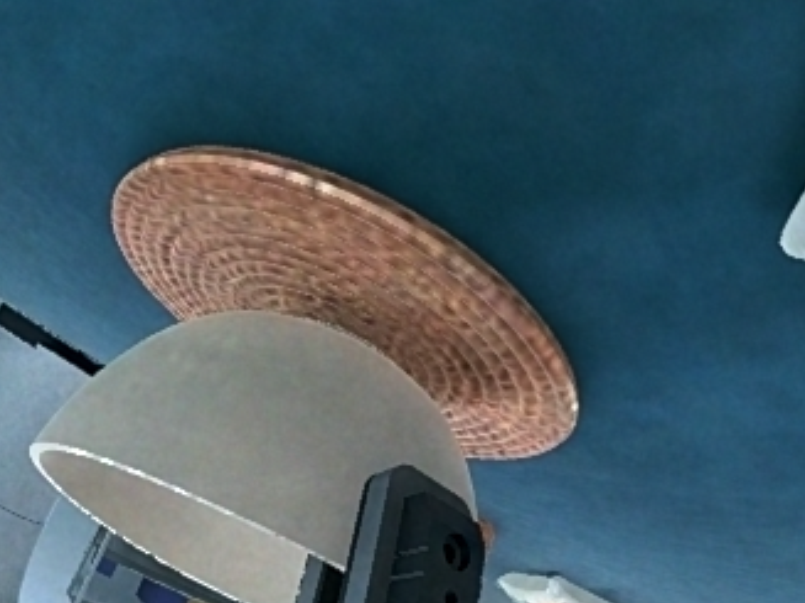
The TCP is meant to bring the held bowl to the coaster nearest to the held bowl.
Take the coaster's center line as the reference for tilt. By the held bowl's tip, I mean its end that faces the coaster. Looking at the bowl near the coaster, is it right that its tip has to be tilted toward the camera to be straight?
Yes
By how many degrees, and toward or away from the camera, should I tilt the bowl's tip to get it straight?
12 degrees, toward the camera.
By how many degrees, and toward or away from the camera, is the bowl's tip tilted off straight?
12 degrees, away from the camera.
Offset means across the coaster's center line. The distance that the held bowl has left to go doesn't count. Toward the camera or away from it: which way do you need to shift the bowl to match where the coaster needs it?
Away
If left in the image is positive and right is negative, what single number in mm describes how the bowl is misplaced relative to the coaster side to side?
-6 mm
